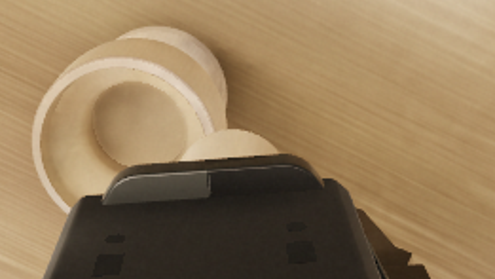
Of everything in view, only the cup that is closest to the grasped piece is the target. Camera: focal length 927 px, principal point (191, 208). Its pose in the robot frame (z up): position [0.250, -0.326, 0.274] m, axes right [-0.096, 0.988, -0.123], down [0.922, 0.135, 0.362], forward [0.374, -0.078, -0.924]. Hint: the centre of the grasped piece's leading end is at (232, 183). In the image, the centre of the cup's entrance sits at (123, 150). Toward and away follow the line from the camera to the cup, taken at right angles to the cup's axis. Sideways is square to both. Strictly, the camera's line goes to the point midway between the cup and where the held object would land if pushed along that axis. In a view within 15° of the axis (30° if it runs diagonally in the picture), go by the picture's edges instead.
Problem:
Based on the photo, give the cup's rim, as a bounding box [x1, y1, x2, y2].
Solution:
[40, 67, 206, 228]
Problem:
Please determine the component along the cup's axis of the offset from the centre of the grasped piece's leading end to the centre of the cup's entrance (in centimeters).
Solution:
2.60 cm
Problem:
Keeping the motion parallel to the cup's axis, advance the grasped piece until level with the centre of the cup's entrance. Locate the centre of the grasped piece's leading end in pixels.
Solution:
(240, 147)
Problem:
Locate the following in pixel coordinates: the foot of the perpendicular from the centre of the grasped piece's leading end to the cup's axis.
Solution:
(100, 186)
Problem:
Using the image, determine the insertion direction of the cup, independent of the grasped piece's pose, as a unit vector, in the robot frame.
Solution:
[0.00, 0.00, -1.00]
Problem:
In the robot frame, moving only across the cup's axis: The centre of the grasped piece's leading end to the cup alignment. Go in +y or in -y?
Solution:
-y
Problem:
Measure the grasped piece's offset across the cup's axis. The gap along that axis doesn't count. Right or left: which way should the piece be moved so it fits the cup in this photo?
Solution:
left
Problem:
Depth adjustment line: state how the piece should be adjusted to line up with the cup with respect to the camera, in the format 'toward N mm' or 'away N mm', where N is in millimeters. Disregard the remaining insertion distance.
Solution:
away 13.2 mm
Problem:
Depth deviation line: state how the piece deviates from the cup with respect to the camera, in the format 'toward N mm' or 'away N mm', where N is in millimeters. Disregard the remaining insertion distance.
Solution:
toward 13.2 mm
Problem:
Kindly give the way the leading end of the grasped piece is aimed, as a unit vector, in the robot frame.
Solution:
[0.00, -0.08, -1.00]
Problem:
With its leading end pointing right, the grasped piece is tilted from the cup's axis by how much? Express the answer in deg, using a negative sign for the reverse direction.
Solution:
-4
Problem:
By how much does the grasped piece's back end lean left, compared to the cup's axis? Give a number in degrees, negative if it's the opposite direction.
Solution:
-4
